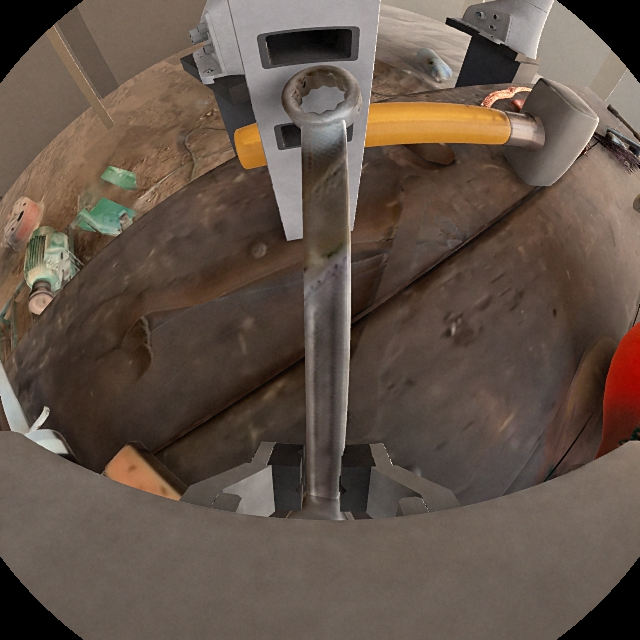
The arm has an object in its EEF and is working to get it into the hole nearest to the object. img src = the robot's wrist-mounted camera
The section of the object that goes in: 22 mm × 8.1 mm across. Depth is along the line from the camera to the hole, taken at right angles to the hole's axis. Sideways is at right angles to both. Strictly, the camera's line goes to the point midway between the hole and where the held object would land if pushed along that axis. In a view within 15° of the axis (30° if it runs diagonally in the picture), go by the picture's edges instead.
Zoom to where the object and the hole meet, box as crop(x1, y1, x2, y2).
crop(160, 0, 550, 390)
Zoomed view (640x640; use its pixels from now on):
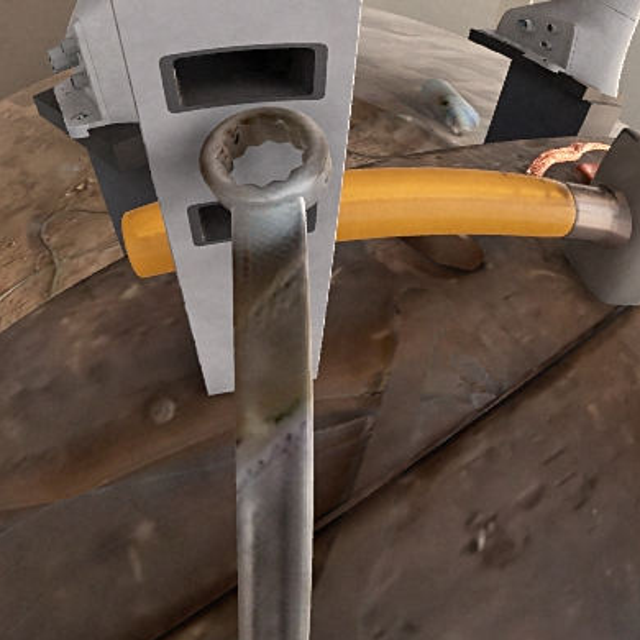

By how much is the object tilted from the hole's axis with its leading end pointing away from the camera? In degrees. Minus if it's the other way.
-22.7

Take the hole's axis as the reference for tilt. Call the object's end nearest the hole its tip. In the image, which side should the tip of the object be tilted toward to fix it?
Left

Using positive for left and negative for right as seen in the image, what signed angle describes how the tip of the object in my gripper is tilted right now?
-17.9°

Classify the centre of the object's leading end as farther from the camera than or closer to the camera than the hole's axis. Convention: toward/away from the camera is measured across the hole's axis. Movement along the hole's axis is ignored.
Farther

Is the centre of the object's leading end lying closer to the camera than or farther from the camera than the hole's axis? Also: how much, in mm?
Farther, 8.2 mm

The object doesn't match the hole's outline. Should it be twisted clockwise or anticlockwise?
clockwise

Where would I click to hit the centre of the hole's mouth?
[245, 75]

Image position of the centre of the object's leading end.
[263, 117]

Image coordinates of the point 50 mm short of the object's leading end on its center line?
[264, 371]

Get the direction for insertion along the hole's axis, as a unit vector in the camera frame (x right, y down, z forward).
[-0.17, -0.95, 0.25]

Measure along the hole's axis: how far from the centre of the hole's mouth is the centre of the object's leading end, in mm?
4.5 mm

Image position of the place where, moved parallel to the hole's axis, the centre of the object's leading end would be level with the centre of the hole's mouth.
[259, 109]

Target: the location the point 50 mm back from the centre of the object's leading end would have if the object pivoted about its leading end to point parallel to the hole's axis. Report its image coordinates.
[340, 294]
